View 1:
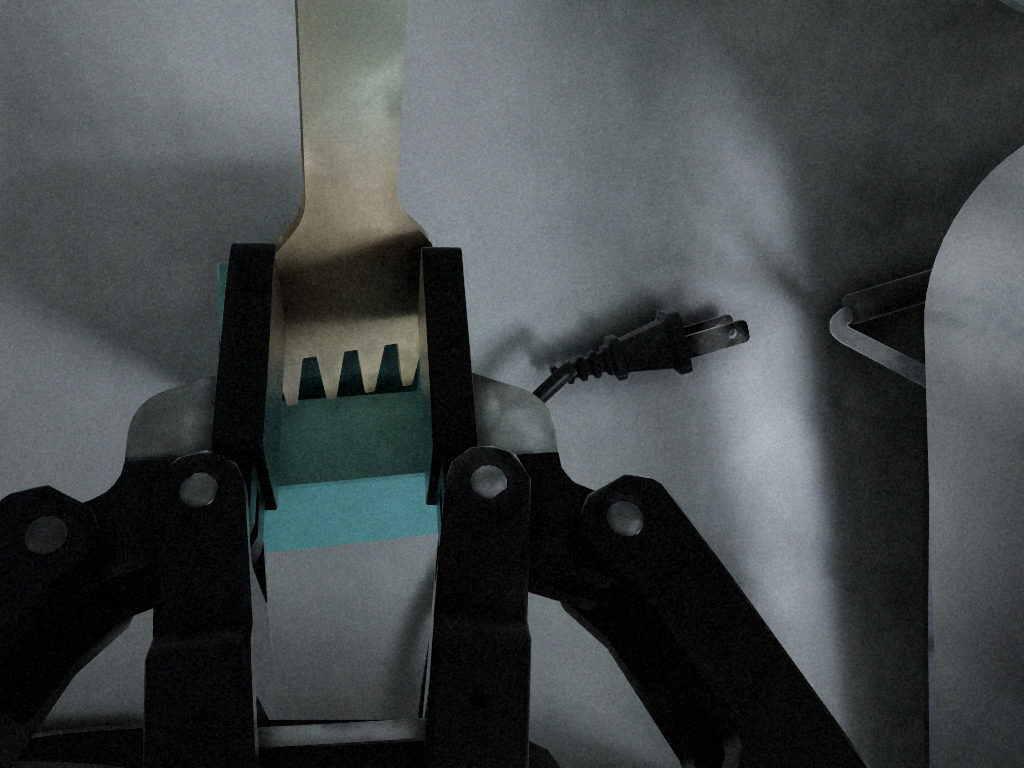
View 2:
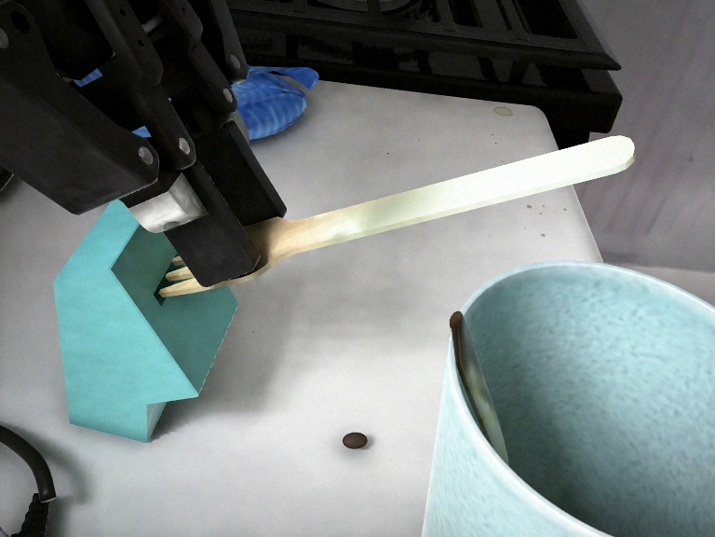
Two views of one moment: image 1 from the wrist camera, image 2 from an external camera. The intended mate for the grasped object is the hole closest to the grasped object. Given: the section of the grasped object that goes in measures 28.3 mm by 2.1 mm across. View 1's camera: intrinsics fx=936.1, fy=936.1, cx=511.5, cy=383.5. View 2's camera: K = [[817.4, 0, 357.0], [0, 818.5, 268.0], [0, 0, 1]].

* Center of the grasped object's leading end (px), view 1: (349, 391)
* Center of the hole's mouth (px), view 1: (341, 385)
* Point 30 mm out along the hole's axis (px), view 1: (340, 277)
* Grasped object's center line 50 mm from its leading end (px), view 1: (350, 200)
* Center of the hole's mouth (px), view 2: (173, 270)
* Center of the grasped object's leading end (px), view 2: (170, 269)
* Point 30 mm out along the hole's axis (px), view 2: (246, 255)
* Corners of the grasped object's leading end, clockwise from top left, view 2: (179, 243), (182, 247), (161, 297), (158, 293)
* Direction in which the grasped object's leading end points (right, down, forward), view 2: [-0.90, 0.21, 0.39]
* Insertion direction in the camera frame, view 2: [-0.91, 0.18, 0.37]
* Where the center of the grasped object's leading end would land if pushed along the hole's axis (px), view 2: (169, 269)
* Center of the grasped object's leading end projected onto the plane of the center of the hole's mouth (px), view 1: (349, 392)
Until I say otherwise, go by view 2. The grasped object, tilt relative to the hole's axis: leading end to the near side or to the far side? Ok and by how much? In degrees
Far side, 1°
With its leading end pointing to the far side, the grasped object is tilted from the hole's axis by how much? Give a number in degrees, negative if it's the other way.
+1
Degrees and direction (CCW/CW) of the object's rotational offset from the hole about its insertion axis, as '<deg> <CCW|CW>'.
7 CCW
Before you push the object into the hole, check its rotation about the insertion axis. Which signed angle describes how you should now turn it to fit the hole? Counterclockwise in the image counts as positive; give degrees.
-7°
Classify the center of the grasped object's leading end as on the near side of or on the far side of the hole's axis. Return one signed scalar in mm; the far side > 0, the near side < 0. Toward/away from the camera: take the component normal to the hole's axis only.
-2.2
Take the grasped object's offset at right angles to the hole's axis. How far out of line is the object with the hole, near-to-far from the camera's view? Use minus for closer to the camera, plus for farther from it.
-2.2 mm
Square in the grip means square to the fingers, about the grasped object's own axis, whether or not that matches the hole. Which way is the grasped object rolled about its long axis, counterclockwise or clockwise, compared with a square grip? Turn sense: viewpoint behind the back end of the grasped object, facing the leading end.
Counterclockwise
